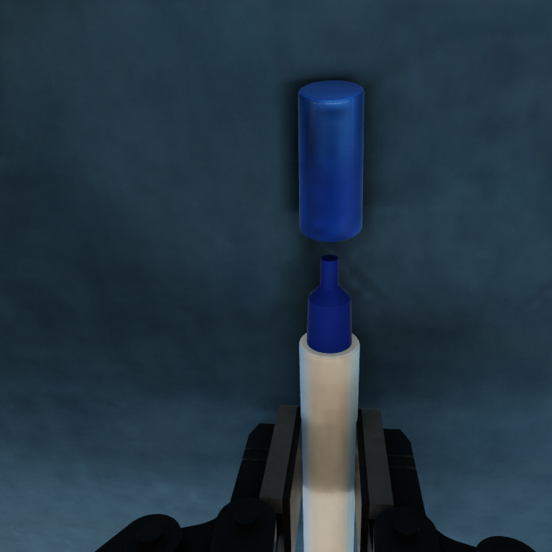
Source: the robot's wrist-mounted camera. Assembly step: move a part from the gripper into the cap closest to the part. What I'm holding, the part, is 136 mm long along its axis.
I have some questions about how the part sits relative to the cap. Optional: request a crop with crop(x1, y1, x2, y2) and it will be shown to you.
crop(200, 130, 440, 370)
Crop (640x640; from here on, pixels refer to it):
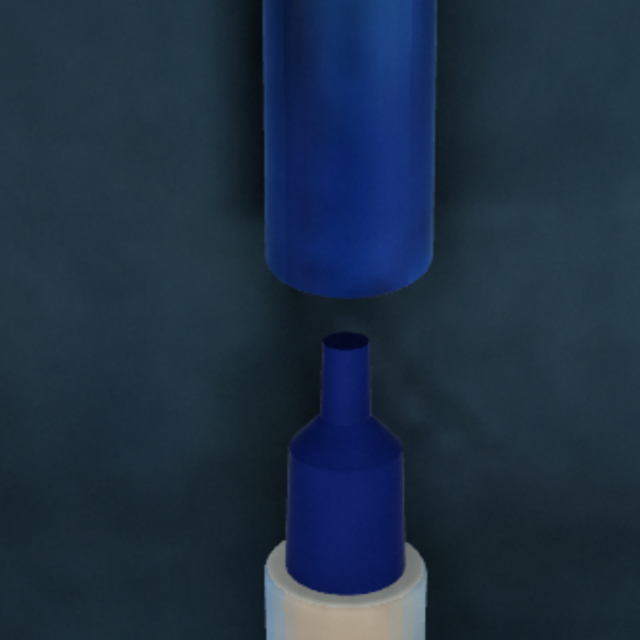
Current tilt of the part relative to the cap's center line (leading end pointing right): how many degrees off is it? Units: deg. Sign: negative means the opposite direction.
0
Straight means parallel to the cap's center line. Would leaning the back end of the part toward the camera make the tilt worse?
Yes
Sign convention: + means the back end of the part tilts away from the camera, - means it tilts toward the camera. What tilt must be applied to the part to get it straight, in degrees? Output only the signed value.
+11
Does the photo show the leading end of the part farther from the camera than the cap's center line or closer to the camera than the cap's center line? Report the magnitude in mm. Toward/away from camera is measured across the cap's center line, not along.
closer, 4 mm
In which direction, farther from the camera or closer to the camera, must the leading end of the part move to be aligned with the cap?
farther
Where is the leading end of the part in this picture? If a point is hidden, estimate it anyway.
[345, 341]
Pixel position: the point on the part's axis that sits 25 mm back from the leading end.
[345, 590]
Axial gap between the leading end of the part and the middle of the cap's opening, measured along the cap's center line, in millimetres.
6 mm
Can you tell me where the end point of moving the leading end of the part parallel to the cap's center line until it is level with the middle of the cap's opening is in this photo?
[346, 280]
